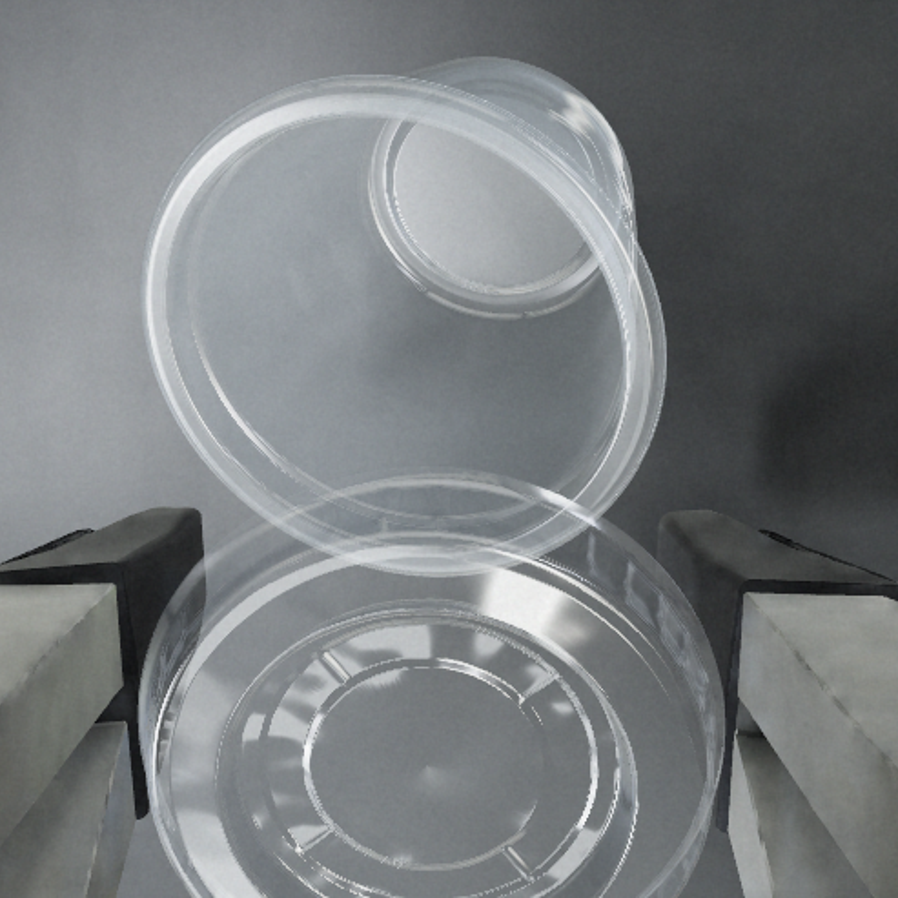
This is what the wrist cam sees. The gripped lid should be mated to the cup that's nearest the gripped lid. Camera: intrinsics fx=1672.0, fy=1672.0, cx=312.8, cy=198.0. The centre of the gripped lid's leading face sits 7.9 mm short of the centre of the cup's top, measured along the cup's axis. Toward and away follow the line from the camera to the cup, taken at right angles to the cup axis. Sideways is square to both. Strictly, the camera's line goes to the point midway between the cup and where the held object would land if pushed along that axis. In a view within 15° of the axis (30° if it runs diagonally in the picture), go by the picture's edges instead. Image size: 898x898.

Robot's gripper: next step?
Tilt the gripped lid's tail end 12° to the left and 10° further from the camera, pivoting on its leading end. Shift the gripped lid 17.6 mm to the left and 25.1 mm nearer to the camera. Then guide it straight on.
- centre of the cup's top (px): (385, 344)
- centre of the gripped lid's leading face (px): (427, 731)
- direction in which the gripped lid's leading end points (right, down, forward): [0.07, -0.30, 0.95]
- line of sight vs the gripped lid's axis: 35°
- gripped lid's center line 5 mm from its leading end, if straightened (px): (409, 772)
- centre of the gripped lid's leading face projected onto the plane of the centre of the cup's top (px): (453, 673)
